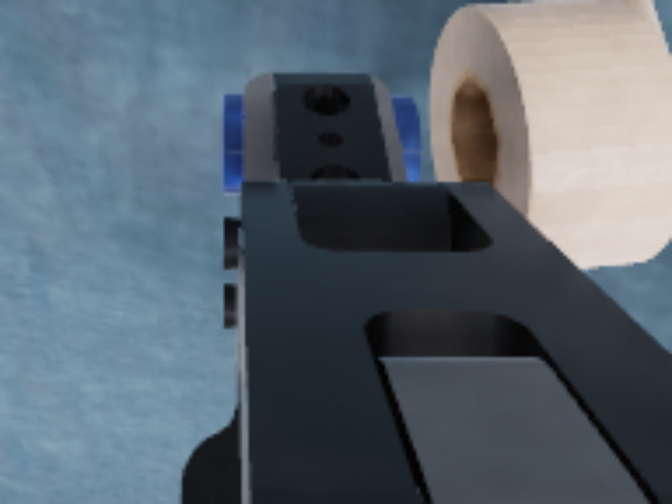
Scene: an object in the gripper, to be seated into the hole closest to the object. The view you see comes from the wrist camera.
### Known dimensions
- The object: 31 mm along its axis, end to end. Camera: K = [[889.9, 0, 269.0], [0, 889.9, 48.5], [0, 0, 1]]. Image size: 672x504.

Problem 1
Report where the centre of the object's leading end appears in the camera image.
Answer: (411,143)
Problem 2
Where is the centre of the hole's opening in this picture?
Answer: (472,139)
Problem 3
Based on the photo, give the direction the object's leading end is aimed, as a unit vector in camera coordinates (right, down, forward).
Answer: [1.00, 0.00, 0.05]
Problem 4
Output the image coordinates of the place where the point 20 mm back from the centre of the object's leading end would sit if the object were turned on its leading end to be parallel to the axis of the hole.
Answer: (292,152)
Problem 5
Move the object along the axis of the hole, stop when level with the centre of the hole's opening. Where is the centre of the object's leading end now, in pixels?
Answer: (481,138)
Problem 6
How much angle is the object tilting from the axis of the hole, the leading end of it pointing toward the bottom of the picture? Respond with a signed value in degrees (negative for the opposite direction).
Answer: 4
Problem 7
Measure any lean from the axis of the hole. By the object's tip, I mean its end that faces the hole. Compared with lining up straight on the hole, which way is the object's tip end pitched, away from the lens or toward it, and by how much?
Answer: Toward the lens, 5°
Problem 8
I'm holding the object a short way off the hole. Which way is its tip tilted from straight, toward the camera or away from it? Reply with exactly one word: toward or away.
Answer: toward
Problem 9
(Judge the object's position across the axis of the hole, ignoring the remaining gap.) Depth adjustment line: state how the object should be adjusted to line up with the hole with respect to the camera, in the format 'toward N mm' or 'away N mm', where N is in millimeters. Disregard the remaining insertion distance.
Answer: away 3.8 mm
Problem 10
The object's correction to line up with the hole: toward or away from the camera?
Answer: Away
